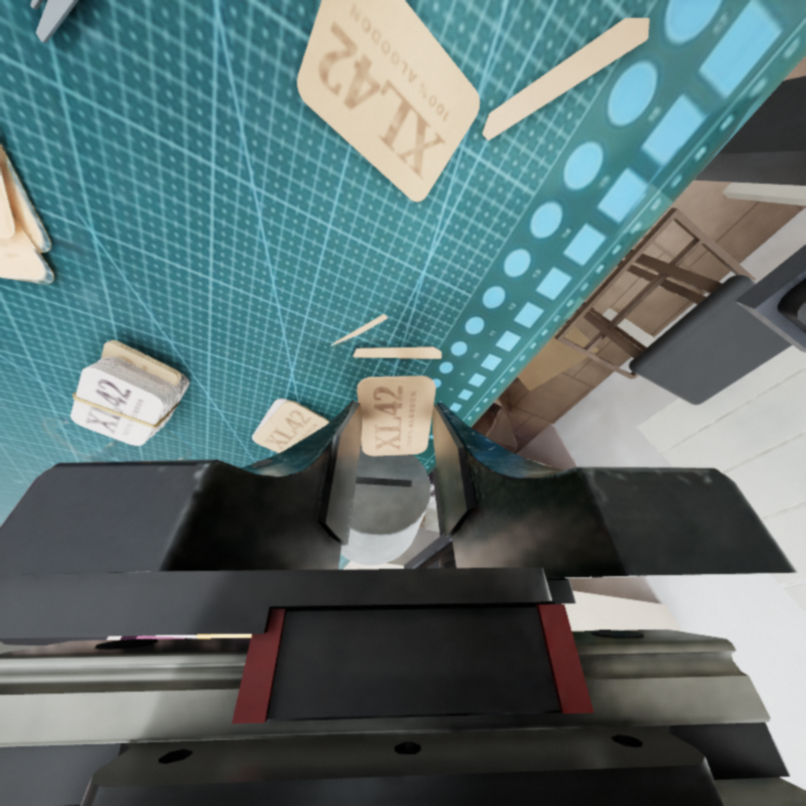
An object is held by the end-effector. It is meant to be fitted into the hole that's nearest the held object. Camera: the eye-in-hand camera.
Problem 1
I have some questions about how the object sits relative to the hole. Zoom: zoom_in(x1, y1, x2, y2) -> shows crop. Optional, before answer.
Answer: zoom_in(310, 370, 480, 540)
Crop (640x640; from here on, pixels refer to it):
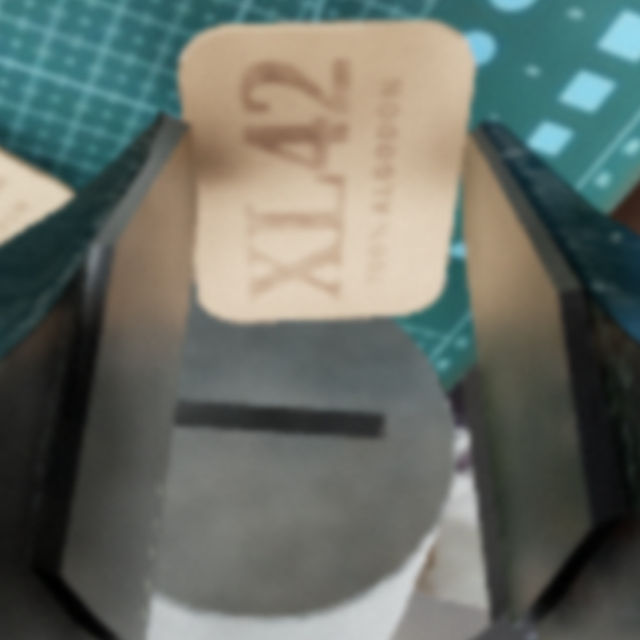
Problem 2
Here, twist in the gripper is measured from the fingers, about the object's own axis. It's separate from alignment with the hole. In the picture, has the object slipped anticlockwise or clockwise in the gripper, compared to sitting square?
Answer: anticlockwise
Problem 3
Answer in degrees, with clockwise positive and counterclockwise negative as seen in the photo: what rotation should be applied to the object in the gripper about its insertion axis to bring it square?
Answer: +4°
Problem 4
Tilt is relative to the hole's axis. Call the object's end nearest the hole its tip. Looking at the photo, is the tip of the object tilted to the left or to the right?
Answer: To the right.
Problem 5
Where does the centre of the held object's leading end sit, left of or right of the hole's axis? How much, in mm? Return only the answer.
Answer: right, 6.5 mm
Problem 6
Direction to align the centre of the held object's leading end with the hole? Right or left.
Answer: left
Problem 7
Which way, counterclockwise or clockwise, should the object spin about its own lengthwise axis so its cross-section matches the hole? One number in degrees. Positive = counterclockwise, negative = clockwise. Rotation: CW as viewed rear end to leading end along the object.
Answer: -3
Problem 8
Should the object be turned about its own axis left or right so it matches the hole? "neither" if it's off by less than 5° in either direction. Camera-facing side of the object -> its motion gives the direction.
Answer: neither
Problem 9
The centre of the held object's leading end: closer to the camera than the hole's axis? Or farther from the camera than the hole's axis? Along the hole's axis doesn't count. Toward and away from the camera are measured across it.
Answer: farther
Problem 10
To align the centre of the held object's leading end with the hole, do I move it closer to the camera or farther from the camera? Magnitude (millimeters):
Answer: closer, 10.9 mm
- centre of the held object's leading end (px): (320, 314)
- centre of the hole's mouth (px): (261, 418)
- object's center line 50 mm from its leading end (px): (328, 80)
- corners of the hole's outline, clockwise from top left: (133, 397), (385, 413), (387, 439), (129, 423)
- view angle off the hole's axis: 33°
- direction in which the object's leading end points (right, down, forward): [-0.04, 0.76, 0.65]
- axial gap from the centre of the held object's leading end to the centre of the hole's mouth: 16.6 mm
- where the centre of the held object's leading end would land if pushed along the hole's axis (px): (308, 372)
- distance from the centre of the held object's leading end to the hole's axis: 12.7 mm
